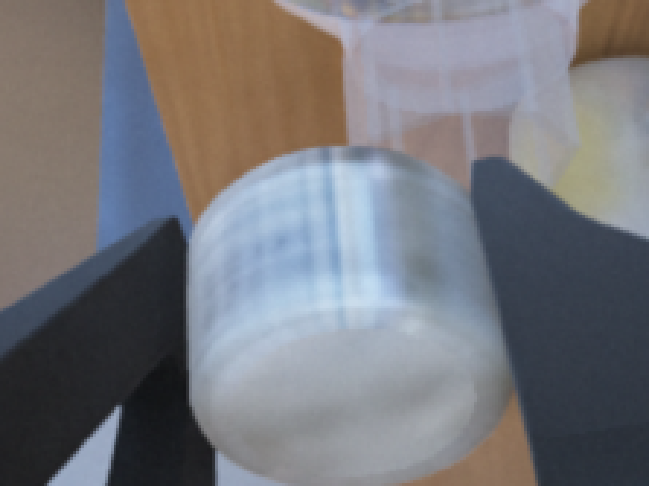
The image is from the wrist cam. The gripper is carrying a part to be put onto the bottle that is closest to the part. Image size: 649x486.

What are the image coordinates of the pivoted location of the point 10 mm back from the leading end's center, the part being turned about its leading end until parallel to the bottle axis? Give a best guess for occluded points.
(344, 338)
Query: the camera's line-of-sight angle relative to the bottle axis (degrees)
62.5°
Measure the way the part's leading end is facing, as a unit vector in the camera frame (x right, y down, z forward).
[-0.03, -0.63, 0.77]
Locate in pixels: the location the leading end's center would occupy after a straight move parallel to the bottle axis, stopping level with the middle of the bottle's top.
(332, 146)
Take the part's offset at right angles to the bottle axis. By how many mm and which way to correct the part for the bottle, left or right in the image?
13.4 mm right
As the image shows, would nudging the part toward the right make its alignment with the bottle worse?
No
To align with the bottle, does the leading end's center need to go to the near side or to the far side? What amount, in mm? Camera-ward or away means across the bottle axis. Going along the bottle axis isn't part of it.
Far side, 6.4 mm
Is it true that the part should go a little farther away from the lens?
Yes
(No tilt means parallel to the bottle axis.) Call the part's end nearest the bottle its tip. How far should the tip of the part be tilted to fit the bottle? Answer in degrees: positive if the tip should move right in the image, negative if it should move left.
+2.0°
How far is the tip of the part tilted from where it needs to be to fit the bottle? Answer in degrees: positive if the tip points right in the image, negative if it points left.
-2.0°
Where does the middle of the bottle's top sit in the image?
(464, 164)
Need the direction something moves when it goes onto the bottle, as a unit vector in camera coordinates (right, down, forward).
[-0.03, -0.83, 0.55]
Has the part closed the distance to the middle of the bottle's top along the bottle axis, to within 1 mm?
No
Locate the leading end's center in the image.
(338, 241)
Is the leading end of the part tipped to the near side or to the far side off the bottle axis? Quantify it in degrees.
Far side, 17.1°
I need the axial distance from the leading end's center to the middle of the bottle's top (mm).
10.6 mm
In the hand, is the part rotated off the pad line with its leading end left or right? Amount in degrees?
Left, 1.7°
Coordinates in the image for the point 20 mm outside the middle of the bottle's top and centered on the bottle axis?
(487, 346)
